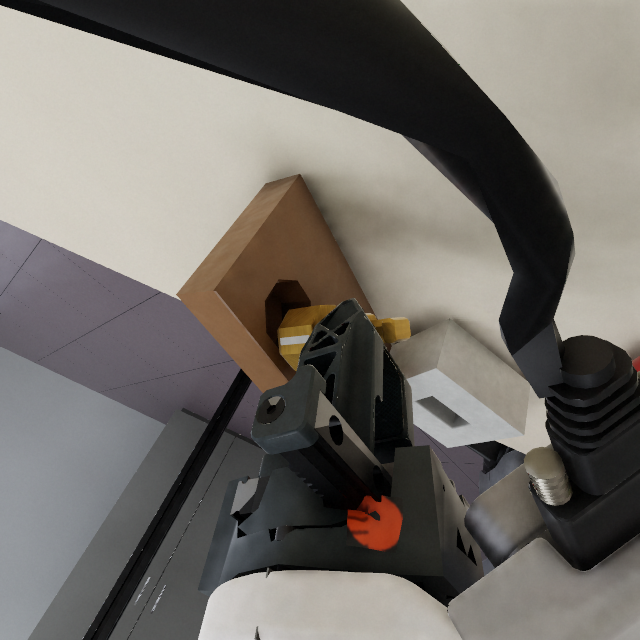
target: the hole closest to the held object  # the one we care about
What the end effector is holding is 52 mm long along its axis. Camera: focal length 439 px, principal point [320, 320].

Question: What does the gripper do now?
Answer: Swing the held object's back end 4° down in the image, pivoting on its leading end. Move the held object 10.6 mm up in the image. Then slide it straight in.
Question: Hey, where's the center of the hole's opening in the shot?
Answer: [289, 315]
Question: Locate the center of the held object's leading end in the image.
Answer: [294, 339]
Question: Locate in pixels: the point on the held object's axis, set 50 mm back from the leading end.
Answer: [399, 329]
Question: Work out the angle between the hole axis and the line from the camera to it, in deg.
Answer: 51°
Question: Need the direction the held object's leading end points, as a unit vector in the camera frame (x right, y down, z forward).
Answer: [-0.81, 0.10, 0.58]
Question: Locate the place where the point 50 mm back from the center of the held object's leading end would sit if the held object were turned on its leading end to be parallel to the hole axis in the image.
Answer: [400, 339]
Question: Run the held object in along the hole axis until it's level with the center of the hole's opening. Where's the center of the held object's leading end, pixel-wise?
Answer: [291, 340]
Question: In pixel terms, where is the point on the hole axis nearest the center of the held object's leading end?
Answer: [293, 315]
